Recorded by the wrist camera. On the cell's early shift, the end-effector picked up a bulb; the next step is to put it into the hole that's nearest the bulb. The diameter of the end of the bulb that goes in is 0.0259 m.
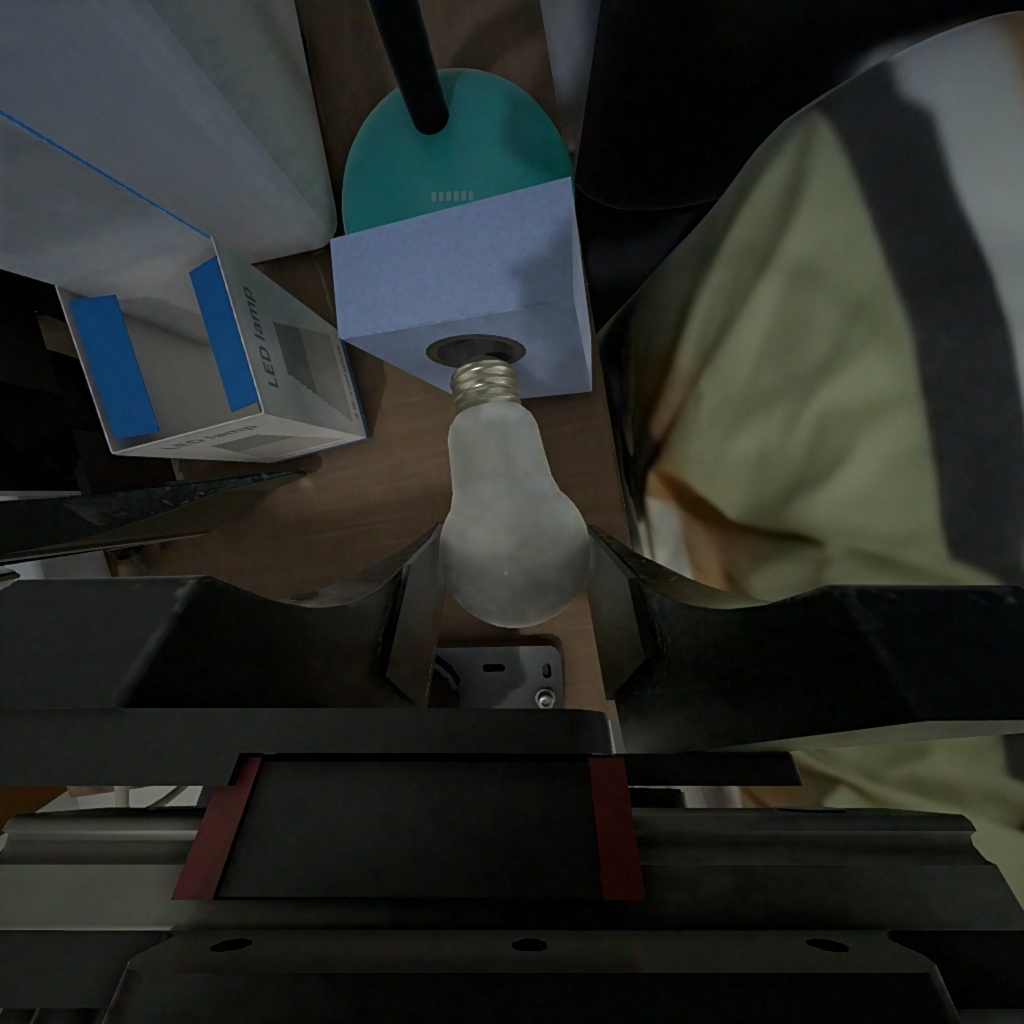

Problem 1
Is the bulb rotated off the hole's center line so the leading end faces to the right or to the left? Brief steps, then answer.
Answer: Leading end at (479, 360)
50 mm back along its center line: (502, 486)
If it were straight, that would be at (485, 488)
The difference has a component of 16.9 px to the right
At about 2.53 px/mm, that's 16.9 / 2.53 = 6.7 mm
Its back end leans asin(6.7 / 50) = 8° that way, so its leading end points to the left
=> Left
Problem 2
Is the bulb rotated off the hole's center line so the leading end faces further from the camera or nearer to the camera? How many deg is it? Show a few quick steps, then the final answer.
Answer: If it were straight, the bulb would be seen about 72° from end-on
It's seen about 65° from end-on
Its back end leans 72 - 65 = 7° nearer to the camera, so its leading end points further from the camera
=> 7° further
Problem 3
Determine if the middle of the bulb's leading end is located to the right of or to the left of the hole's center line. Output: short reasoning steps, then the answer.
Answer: Leading end at (479, 360), hole at (476, 354)
Gap along the axis ≈ 1.8 mm
Pushed straight in, it lands at (478, 355)
Its miss has a component of 2.3 px to the right
Scale that way ≈ 2.59 px/mm
Offset = 2.3 / 2.59 = 0.9 mm
=> Right
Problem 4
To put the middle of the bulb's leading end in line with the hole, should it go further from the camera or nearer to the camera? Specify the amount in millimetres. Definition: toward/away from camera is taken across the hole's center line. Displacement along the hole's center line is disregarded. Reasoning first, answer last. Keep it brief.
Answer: Leading end at (479, 360), hole at (476, 354)
Gap along the axis ≈ 1.8 mm
Pushed straight in, it lands at (478, 355)
Its miss has a component of 1.4 px further from the camera
Scale that way ≈ 0.89 px/mm
Offset = 1.4 / 0.89 = 1.6 mm
=> 1.6 mm nearer
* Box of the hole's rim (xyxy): [436, 338, 516, 366]
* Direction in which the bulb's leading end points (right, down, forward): [-0.18, -0.98, 0.02]
